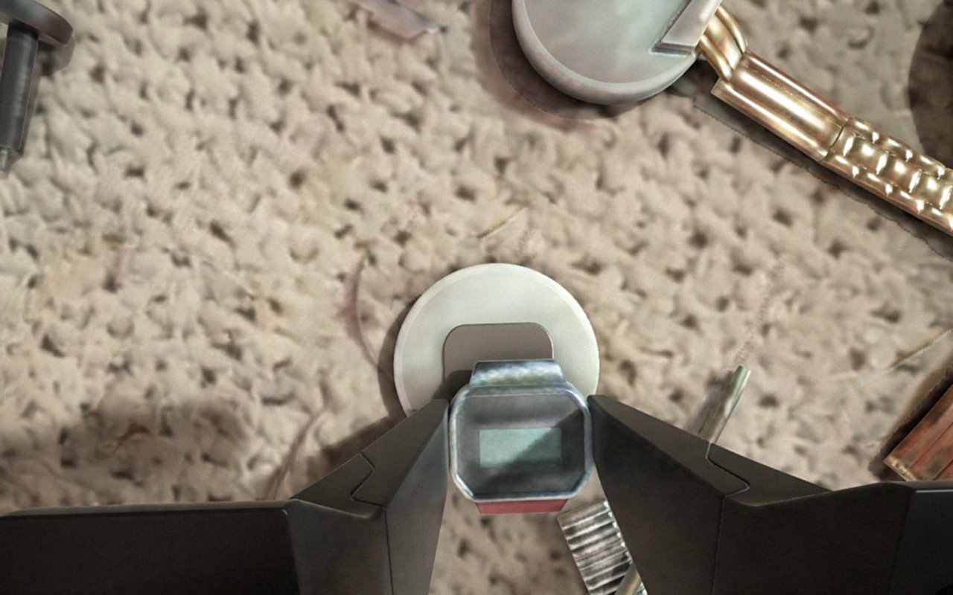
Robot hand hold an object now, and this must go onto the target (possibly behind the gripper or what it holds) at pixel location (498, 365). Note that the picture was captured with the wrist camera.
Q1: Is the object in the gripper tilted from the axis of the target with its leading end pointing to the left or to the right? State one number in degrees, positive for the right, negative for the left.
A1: 0
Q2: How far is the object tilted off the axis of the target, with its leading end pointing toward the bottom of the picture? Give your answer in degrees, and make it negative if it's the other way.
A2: 0
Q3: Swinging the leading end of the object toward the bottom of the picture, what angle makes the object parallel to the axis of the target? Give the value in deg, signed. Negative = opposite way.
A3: 0
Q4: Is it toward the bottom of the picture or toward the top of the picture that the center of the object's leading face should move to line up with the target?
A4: up
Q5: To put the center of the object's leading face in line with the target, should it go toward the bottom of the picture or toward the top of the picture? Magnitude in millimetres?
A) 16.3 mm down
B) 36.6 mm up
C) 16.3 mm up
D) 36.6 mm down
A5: C
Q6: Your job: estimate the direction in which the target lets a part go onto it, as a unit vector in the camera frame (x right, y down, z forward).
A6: [0.01, -0.01, 1.00]
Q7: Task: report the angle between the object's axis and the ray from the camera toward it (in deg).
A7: 20°
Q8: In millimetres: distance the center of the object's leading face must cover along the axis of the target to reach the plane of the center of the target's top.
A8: Unclear from nearly end-on: probably 0 to 9 mm. A look from the side would help.
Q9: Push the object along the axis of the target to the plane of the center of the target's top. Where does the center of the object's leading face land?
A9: (515, 425)
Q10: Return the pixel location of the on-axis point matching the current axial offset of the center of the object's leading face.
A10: (500, 370)
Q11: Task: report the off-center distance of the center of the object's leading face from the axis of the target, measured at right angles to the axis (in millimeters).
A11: 16.9 mm
